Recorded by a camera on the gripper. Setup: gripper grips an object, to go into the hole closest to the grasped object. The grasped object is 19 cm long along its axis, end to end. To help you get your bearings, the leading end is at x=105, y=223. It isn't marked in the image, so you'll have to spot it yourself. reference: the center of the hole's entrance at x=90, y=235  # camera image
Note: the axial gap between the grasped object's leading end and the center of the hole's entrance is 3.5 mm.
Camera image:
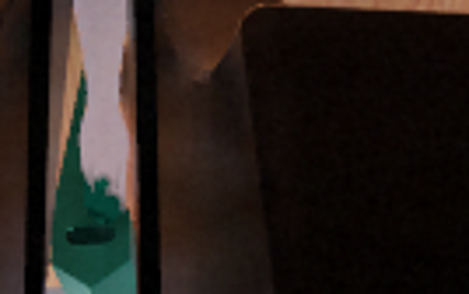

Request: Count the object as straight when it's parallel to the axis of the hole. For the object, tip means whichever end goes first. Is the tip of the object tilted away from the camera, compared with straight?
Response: Yes
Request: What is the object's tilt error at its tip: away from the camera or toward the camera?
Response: The tip is off by 3.7° away from the camera.
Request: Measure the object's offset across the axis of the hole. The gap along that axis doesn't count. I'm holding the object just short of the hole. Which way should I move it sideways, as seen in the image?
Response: Left.
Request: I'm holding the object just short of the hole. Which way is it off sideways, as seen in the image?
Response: Right.
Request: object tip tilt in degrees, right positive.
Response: -4.4
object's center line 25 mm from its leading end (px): x=105, y=196
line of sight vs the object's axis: 14.6 deg
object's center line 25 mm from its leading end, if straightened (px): x=96, y=193
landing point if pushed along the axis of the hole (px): x=106, y=227
